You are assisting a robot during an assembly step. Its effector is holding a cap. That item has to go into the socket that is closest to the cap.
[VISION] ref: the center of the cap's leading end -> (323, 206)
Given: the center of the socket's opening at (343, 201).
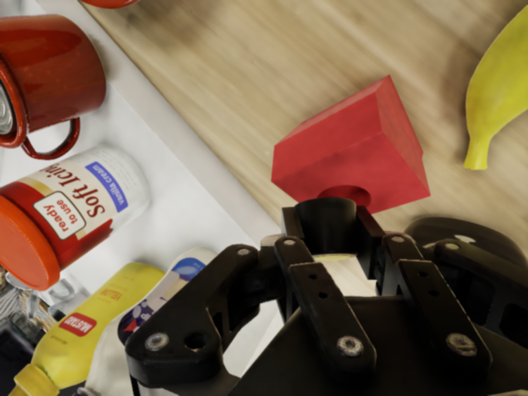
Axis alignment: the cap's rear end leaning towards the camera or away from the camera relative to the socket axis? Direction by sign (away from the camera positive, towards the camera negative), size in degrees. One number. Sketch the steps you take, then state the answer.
Leading end at (323, 206)
20 mm back along its center line: (327, 245)
If it were straight, that would be at (324, 241)
The difference has a component of 5.3 px away from the camera
At about 0.93 px/mm, that's 5.3 / 0.93 = 5.7 mm
Its rear end leans asin(5.7 / 20) = 17° that way, so its leading end points towards the camera
Answer: +17

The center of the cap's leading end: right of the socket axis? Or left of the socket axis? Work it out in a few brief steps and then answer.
Leading end at (323, 206), socket at (343, 201)
Gap along the axis ≈ 27.1 mm
Pushed straight in, it lands at (323, 166)
Its miss has a component of 18.7 px left
Scale that way ≈ 1.69 px/mm
Offset = 18.7 / 1.69 = 11.1 mm
Answer: Left

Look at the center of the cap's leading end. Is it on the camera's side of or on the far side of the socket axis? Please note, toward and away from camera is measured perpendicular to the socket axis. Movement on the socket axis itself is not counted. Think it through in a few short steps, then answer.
Leading end at (323, 206), socket at (343, 201)
Gap along the axis ≈ 27.1 mm
Pushed straight in, it lands at (323, 166)
Its miss has a component of 35.5 px towards the camera
Scale that way ≈ 0.99 px/mm
Offset = 35.5 / 0.99 = 35.9 mm
Answer: Camera's side

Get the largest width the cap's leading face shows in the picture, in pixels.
63

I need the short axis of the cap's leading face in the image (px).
17

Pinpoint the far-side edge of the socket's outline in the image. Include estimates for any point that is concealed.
(343, 215)

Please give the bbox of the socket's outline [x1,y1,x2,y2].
[316, 185, 371, 215]

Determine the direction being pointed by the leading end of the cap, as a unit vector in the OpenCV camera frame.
[-0.03, -0.95, 0.32]

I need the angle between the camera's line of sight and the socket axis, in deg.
56

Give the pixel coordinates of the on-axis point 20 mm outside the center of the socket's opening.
(344, 228)

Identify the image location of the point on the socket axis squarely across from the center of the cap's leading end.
(345, 238)
